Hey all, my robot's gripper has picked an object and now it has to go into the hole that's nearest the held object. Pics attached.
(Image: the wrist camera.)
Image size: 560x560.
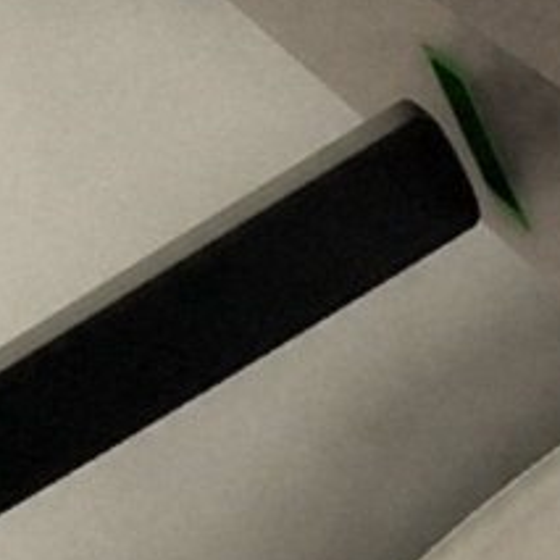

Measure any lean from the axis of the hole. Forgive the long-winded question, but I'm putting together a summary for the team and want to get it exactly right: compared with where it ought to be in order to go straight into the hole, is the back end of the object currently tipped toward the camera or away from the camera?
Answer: Away
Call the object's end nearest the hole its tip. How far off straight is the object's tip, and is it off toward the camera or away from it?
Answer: 2°, toward the camera
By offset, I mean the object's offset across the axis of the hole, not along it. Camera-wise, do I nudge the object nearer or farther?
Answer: nearer
